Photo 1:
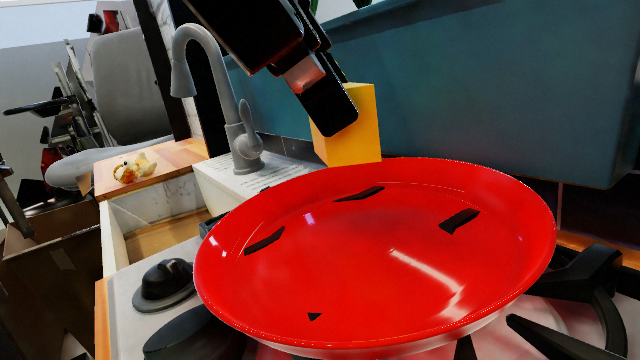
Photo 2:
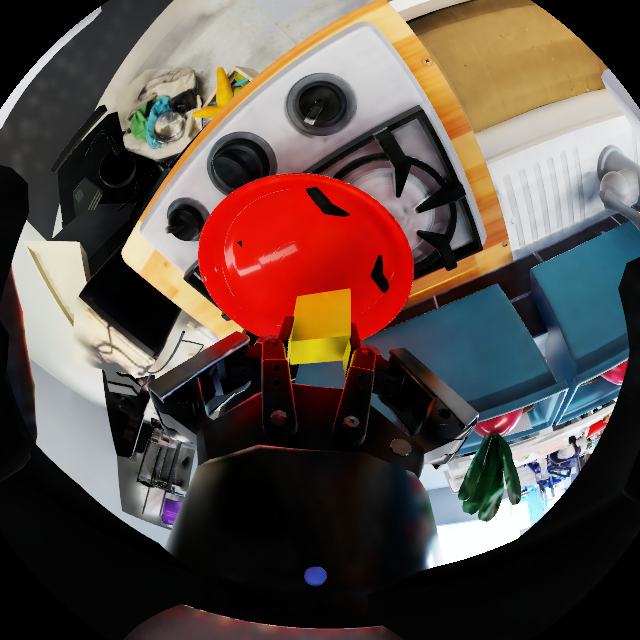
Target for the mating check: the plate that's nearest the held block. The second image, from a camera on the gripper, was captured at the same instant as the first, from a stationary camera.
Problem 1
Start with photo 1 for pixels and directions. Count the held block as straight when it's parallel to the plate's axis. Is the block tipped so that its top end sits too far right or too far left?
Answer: right

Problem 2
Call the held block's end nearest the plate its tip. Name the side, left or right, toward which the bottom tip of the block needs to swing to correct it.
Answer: right

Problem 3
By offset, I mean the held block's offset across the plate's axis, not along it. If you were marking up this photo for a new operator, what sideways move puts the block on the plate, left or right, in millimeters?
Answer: Right, 1.9 mm

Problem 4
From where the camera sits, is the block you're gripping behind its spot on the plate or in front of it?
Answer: Behind
